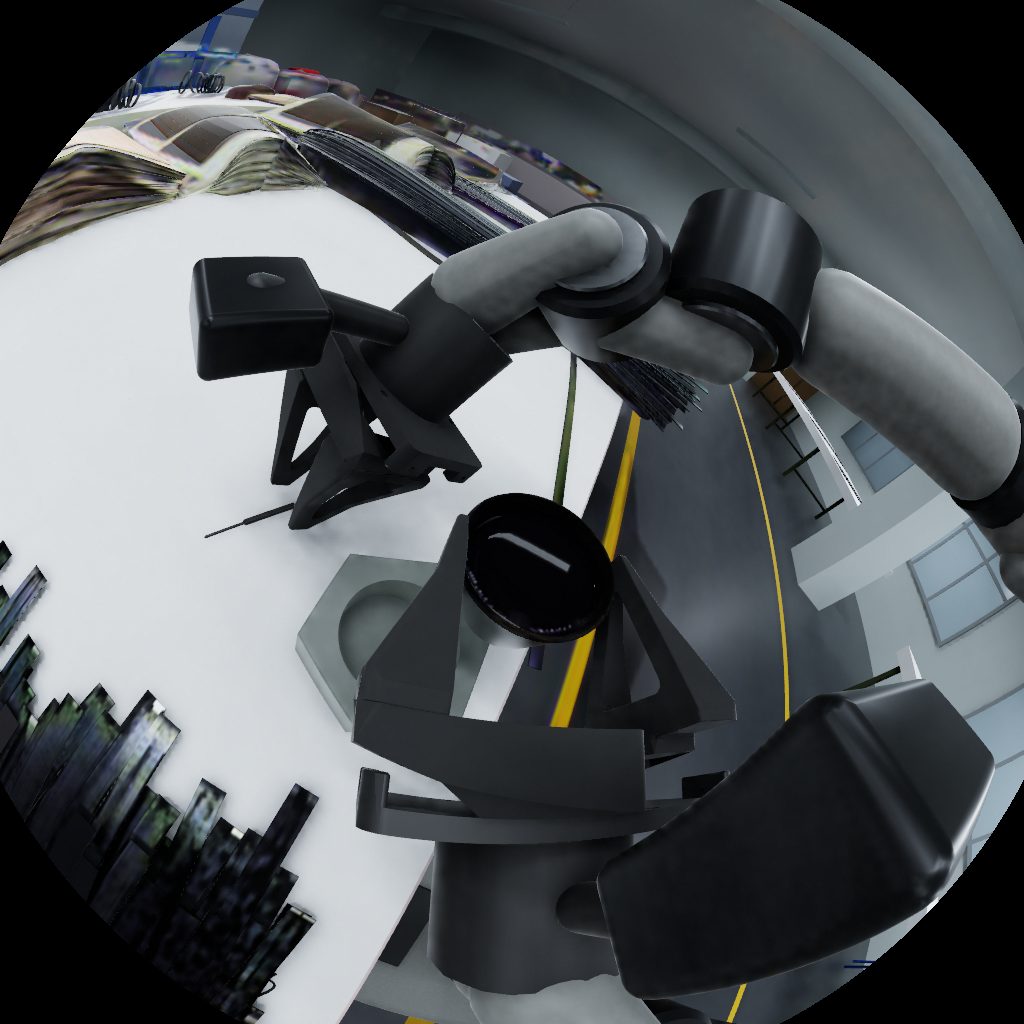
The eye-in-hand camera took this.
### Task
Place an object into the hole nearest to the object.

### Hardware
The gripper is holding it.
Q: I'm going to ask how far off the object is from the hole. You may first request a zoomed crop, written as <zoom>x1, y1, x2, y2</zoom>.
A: <zoom>310, 470, 670, 830</zoom>
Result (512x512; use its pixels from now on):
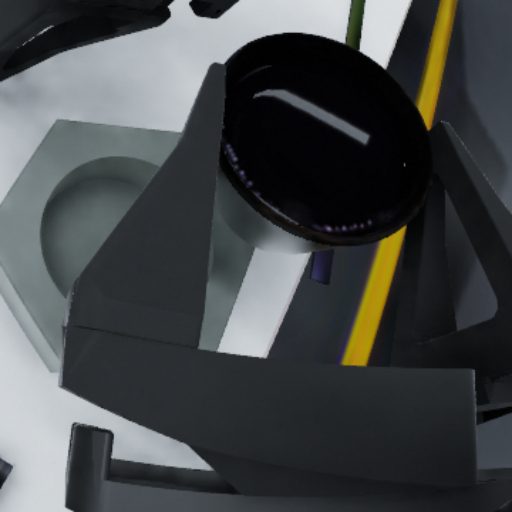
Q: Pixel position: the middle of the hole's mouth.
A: (130, 240)
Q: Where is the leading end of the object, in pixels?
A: (277, 191)
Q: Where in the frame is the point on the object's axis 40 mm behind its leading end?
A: (329, 127)
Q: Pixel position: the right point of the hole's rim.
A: (213, 257)
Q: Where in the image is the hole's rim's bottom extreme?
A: (120, 329)
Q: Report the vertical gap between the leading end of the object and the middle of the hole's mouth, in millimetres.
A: 37 mm
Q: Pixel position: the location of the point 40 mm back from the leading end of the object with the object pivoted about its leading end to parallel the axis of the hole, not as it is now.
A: (352, 141)
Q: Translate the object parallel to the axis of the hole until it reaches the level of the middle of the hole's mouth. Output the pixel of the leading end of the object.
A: (228, 224)
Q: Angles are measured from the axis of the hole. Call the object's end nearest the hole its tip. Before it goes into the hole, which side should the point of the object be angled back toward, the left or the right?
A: It should be angled back toward the left.
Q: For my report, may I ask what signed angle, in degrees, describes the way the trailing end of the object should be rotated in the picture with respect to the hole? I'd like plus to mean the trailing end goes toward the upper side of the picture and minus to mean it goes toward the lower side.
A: -4°
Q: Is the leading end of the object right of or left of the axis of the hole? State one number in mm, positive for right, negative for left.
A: 36
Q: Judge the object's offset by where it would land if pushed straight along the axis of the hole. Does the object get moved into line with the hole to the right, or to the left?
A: left
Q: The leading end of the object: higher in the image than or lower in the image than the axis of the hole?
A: higher
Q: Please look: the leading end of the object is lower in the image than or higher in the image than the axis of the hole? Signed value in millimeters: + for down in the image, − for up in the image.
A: -14
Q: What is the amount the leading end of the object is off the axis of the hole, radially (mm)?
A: 39 mm
